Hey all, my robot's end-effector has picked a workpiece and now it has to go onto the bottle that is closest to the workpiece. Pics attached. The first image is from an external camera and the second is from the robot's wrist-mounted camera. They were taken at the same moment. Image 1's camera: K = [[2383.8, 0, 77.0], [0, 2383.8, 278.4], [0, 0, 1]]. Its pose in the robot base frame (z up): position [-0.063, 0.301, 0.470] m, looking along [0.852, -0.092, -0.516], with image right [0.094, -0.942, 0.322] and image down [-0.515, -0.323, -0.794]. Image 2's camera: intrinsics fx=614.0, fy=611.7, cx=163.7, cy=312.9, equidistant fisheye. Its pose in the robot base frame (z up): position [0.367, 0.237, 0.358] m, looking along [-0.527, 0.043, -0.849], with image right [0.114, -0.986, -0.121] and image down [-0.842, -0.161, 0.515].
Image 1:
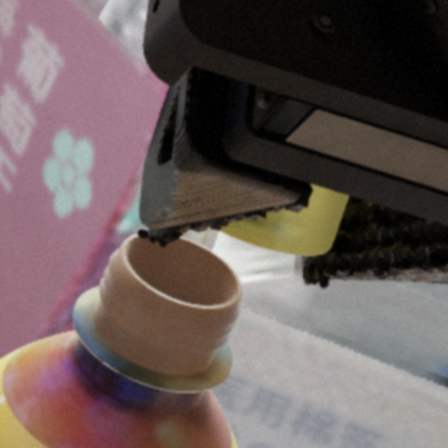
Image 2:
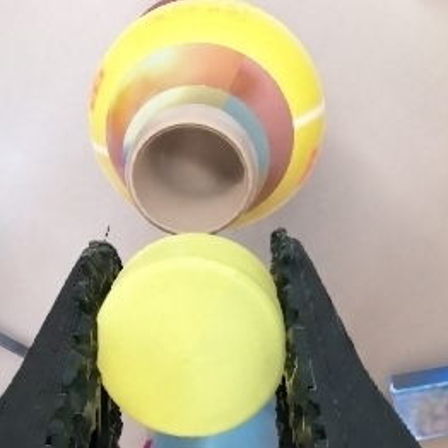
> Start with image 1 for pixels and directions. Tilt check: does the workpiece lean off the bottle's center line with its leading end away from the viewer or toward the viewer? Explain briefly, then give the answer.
If it were straight, the workpiece would be seen about 62° from end-on
It's seen about 74° from end-on
Its rear end leans 74 - 62 = 12° away from the viewer, so its leading end points toward the viewer
So: Toward
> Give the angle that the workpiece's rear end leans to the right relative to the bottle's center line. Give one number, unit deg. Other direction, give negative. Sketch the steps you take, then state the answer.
Leading end at (250, 219)
10 mm back along its center line: (269, 168)
If it were straight, that would be at (270, 173)
The difference has a component of 2.9 px to the left
At about 5.62 px/mm, that's 2.9 / 5.62 = 0.5 mm
Its rear end leans asin(0.5 / 10) = 3° that way, so its leading end points to the right
So: -3
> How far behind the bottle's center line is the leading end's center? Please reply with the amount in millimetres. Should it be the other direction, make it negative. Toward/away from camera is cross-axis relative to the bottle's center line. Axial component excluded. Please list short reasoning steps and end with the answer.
Image 1: leading end at (250, 219), bottle at (181, 270)
Image 2: leading end at (195, 318), bottle at (189, 180)
Let g be the gap along the axis, d the offset away from image 1's camera, and s the offset to the right in image 1
s ≈ 7.9 mm
In image 1 it looks 13.4 mm out along the axis: 0.87 g + 0.5 d = 13.4
In image 2 it looks 22.9 mm out along the axis: 0.33 g - 0.94 d + 0.05 s = 22.9
Solving: g = 24.3 mm, d = -15.4 mm
So: -15.4
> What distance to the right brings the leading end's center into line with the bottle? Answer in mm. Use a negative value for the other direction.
-7.9
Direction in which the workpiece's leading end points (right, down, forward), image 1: [-0.32, 0.89, 0.32]
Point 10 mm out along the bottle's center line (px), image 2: (185, 197)
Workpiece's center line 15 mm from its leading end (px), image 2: (189, 350)
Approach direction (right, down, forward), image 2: [0.12, -0.51, 0.85]
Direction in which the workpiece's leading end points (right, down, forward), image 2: [0.11, -0.32, 0.94]
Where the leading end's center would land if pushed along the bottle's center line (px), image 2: (204, 257)
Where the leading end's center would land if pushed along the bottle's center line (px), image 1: (203, 324)
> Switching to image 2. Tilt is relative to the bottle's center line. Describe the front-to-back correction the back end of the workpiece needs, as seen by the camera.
Leaning away from the camera
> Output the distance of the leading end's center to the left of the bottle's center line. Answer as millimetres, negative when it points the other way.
-5.8
